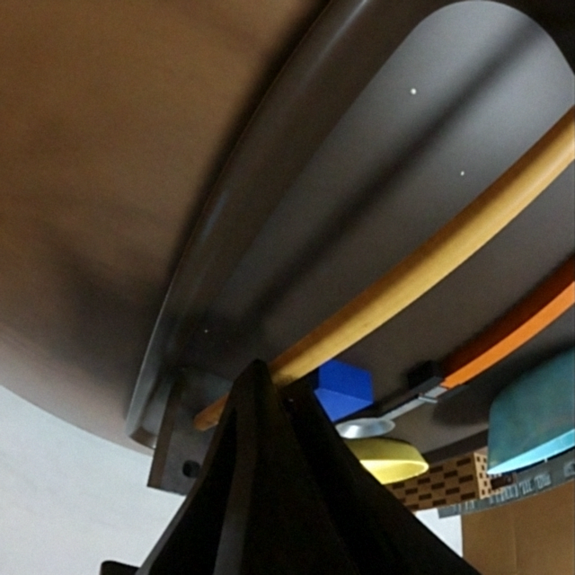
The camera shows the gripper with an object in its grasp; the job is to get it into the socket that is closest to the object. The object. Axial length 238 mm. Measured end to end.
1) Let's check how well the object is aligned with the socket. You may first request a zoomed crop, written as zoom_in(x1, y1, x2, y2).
zoom_in(160, 380, 260, 480)
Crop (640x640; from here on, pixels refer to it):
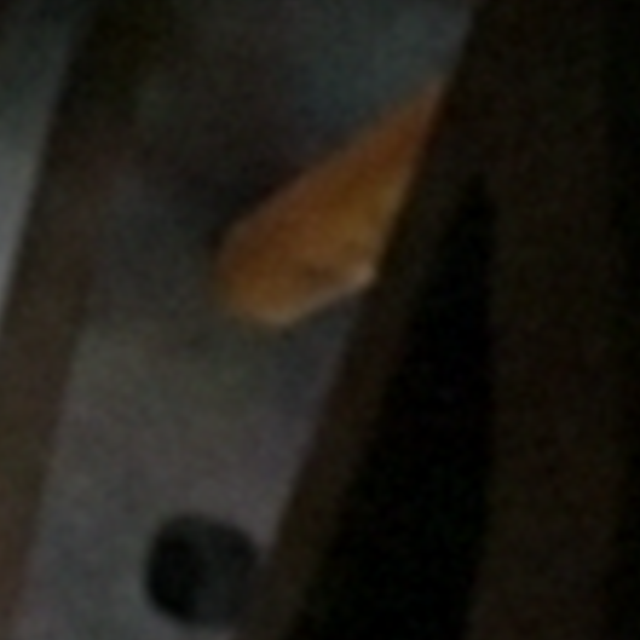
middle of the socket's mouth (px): (268,238)
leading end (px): (256,277)
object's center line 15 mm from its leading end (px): (331,232)
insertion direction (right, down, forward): [-0.56, 0.56, 0.61]
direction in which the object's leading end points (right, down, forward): [-0.56, 0.57, 0.60]
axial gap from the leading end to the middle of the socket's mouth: 0.7 mm
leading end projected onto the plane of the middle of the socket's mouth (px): (253,279)
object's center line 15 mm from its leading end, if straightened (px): (329,234)

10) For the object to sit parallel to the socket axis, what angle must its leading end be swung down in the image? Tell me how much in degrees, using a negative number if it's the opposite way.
-1

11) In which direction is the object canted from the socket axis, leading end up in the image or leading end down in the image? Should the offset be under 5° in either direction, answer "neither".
neither

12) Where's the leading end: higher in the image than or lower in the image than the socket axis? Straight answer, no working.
lower

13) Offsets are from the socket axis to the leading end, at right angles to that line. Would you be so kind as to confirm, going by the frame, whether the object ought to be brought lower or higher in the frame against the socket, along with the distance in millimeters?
Higher, 3.3 mm
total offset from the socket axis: 3.4 mm
